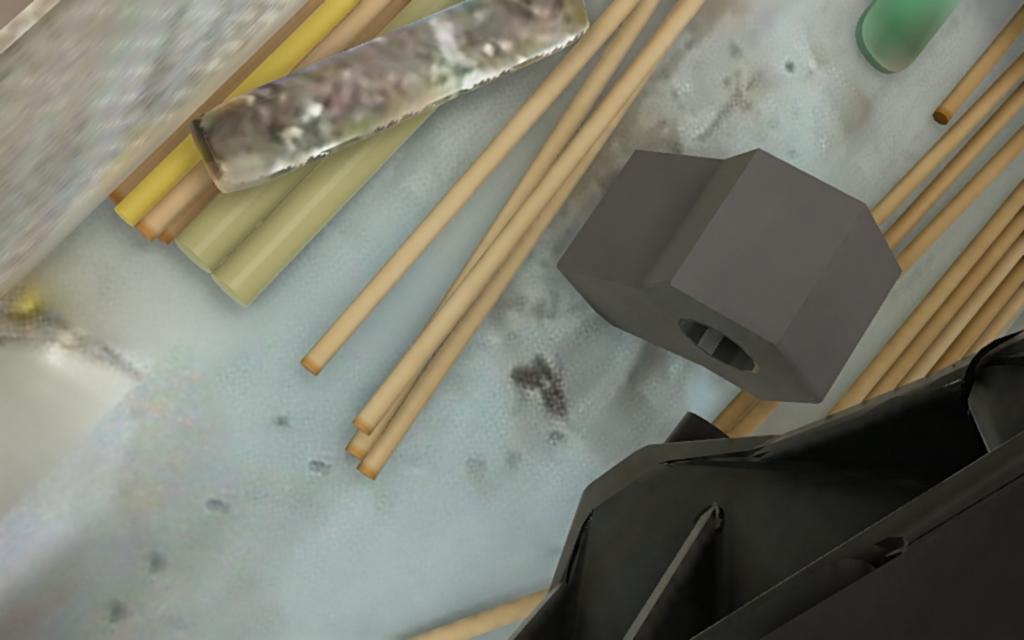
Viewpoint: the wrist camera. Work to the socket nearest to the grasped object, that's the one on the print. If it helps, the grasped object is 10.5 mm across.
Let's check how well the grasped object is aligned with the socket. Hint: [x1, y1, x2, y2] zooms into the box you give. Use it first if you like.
[610, 250, 910, 550]
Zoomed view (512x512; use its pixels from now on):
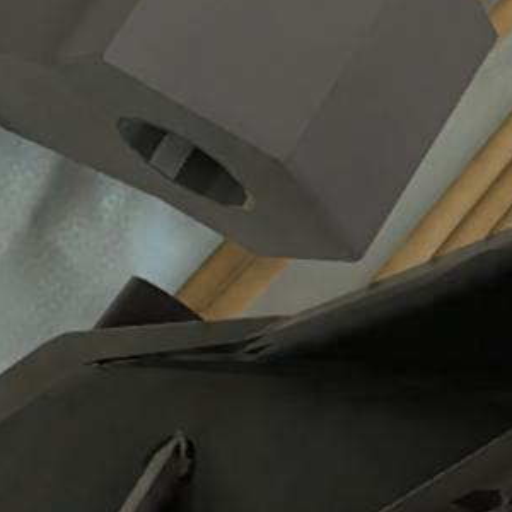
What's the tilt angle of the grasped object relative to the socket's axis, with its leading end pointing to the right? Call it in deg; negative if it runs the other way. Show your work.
Leading end at x=183, y=315
10 mm back along its center line: x=108, y=414
If it were straight, that would be at x=117, y=420
The difference has a component of 10.4 px to the left
At about 12.84 px/mm, that's 10.4 / 12.84 = 0.8 mm
Its back end leans asin(0.8 / 10) = 5° that way, so its leading end points to the right
Answer: 5
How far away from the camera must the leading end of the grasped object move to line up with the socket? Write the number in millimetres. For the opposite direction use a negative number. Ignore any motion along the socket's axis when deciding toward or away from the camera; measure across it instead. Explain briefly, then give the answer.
Leading end at x=183, y=315, socket at x=184, y=164
Gap along the axis ≈ 13.2 mm
Pushed straight in, it lands at x=268, y=181
Its miss has a component of 29.4 px nearer to the camera
Scale that way ≈ 3.41 px/mm
Offset = 29.4 / 3.41 = 8.6 mm
Answer: 8.6
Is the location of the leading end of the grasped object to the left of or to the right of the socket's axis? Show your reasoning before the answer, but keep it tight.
Leading end at x=183, y=315, socket at x=184, y=164
Gap along the axis ≈ 13.2 mm
Pushed straight in, it lands at x=268, y=181
Its miss has a component of 79.6 px to the right
Scale that way ≈ 12.14 px/mm
Offset = 79.6 / 12.14 = 6.6 mm
Answer: right
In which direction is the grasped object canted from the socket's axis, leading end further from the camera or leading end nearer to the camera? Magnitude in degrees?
nearer, 4°
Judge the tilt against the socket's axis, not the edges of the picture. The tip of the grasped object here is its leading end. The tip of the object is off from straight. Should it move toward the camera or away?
away
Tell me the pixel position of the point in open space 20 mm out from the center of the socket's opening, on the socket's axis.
x=60, y=357
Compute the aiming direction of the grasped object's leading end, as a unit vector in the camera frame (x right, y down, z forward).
[0.62, -0.78, 0.12]
